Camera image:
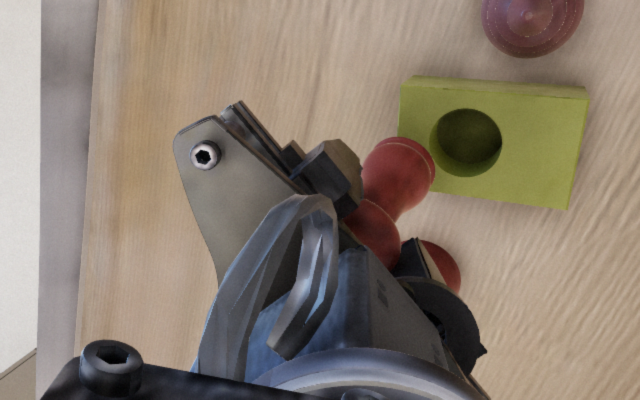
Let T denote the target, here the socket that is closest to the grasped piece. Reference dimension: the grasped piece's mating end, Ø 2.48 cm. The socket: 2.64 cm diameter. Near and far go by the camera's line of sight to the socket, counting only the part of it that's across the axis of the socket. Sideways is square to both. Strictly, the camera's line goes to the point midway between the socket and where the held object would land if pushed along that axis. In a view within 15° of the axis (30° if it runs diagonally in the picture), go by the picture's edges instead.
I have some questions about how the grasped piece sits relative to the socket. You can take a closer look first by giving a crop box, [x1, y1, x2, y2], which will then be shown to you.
[290, 20, 590, 320]
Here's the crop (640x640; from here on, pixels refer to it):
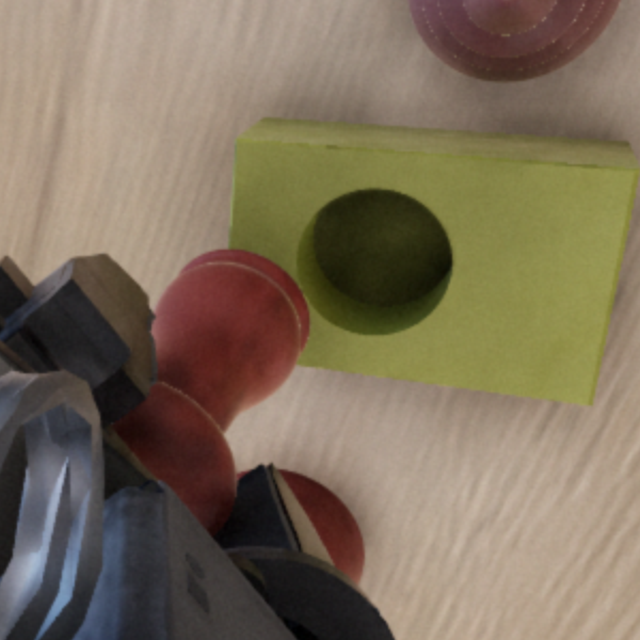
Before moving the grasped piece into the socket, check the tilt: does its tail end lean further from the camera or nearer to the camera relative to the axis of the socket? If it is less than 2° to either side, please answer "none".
further
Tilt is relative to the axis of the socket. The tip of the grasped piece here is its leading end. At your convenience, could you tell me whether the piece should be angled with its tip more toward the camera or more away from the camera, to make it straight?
Away
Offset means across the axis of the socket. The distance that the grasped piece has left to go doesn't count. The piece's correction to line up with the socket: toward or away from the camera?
Toward
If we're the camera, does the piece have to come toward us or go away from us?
toward us
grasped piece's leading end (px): (240, 312)
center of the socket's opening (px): (372, 263)
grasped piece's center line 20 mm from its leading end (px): (200, 372)
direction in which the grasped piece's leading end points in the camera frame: [0.43, -0.52, 0.74]
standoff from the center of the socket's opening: 17.1 mm
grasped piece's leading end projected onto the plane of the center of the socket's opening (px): (260, 284)
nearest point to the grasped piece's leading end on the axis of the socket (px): (359, 291)
